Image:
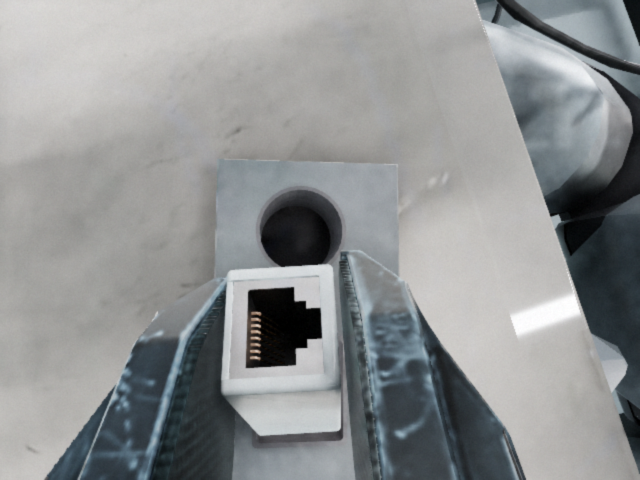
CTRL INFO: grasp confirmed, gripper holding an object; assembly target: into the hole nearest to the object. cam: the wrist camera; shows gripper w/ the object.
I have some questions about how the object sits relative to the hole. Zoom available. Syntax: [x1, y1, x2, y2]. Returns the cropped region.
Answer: [200, 200, 470, 470]
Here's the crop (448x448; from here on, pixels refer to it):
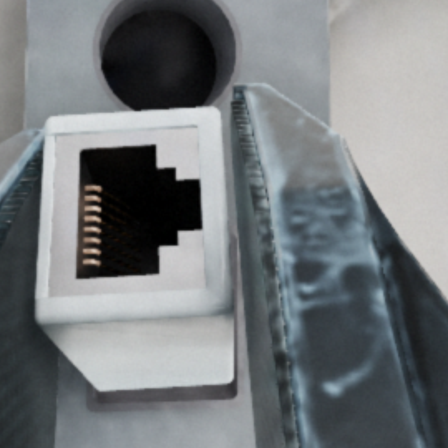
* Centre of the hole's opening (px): (166, 316)
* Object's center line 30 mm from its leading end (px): (138, 224)
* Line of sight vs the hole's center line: 12°
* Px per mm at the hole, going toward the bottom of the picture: 7.6
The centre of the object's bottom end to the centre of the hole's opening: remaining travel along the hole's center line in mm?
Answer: Can't tell exactly when looking along the axis: about 3 to 15 mm. A look from the side would settle it.
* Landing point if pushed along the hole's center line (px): (159, 295)
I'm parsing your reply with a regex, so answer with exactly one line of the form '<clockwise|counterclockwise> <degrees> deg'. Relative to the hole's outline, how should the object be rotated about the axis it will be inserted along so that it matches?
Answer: clockwise 2 deg
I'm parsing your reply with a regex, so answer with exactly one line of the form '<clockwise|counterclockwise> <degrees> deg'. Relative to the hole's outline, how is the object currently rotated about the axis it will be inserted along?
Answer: counterclockwise 2 deg
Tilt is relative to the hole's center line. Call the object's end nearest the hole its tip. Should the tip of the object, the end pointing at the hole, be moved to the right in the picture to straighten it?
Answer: No
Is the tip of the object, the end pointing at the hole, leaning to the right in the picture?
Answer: Yes
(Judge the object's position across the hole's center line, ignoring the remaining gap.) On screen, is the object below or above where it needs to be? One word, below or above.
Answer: above
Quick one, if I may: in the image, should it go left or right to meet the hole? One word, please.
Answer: right
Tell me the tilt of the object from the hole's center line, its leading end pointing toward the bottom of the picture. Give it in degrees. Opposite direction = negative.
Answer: 25
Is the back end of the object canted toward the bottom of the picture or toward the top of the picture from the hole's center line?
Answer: Up
